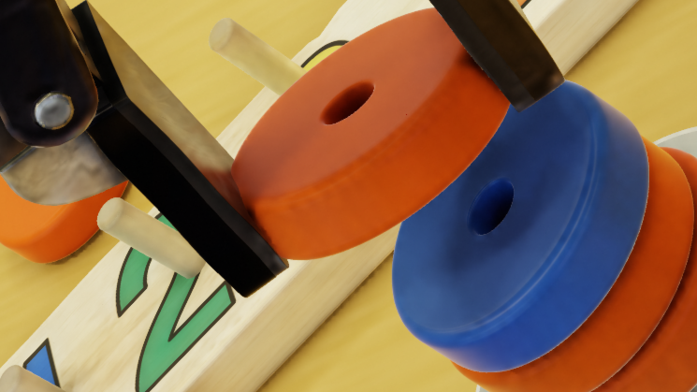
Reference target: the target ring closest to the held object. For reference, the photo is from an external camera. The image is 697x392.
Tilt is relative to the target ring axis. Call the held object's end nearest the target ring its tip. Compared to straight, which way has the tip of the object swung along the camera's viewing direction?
Toward the camera
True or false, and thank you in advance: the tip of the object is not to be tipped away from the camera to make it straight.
False
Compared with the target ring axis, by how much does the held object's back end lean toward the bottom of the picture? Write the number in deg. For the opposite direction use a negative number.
-18
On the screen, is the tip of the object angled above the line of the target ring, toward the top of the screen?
No
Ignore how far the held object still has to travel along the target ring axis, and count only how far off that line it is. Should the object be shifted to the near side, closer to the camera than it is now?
Yes
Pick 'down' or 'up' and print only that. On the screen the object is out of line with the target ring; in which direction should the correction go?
up
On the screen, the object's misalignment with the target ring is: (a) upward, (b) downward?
(b) downward
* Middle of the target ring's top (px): (489, 206)
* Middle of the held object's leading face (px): (393, 162)
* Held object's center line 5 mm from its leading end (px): (370, 132)
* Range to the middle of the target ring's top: 58.2 cm
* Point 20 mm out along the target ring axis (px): (373, 131)
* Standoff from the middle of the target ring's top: 13.8 mm
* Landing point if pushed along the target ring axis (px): (473, 213)
